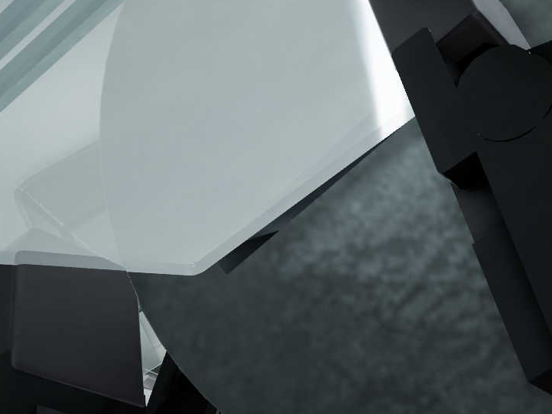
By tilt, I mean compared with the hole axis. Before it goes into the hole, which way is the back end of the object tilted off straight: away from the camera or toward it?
The back end is tilted 3.7° toward the camera.
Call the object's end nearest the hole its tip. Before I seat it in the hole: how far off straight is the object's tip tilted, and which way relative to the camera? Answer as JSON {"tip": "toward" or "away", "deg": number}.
{"tip": "away", "deg": 3.7}
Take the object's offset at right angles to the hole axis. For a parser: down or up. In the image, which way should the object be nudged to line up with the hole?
up
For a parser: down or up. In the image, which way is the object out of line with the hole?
down
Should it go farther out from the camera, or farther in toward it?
Farther out from the camera, 2.4 mm.
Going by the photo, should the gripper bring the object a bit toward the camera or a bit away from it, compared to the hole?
A bit away from the camera, 2.4 mm.
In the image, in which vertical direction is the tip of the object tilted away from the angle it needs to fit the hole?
Down
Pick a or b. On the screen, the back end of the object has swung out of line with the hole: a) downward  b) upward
b
